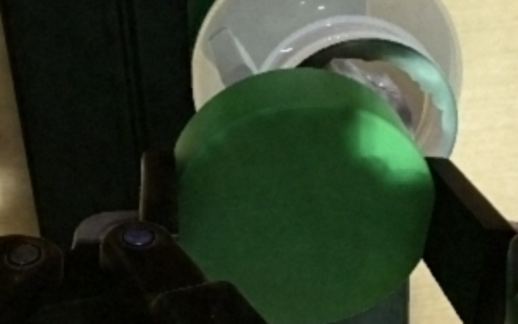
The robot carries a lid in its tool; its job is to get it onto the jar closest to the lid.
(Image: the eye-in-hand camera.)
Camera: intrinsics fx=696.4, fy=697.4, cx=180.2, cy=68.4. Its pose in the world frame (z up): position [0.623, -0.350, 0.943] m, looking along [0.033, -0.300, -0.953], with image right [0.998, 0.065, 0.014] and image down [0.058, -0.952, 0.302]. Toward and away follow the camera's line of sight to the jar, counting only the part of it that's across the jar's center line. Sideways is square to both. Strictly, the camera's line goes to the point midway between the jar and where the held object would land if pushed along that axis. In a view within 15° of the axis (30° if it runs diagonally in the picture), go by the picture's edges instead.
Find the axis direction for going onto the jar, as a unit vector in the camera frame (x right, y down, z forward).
[-0.01, -0.30, 0.95]
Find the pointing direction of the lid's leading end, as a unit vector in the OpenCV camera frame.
[-0.01, -0.38, 0.93]
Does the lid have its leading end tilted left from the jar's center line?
no
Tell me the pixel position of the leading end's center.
(291, 180)
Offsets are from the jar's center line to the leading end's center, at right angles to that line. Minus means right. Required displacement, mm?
-20.7 mm
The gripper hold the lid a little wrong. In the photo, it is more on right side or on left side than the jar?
Left side
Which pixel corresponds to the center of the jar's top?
(361, 133)
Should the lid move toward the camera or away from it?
toward
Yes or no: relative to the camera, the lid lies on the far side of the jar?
Yes
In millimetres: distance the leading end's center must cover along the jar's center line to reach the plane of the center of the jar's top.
4.9 mm
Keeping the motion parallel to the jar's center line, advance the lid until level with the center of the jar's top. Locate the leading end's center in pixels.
(287, 171)
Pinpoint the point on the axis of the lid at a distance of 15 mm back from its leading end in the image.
(301, 215)
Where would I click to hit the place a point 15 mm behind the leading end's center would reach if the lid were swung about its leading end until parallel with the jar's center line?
(301, 210)
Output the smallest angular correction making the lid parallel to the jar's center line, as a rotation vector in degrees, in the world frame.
[-5, 0, 0]
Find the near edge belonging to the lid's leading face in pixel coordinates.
(237, 80)
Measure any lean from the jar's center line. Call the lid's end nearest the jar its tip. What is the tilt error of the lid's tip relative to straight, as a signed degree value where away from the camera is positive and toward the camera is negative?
-4°
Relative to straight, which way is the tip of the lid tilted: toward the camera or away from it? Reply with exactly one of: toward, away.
toward
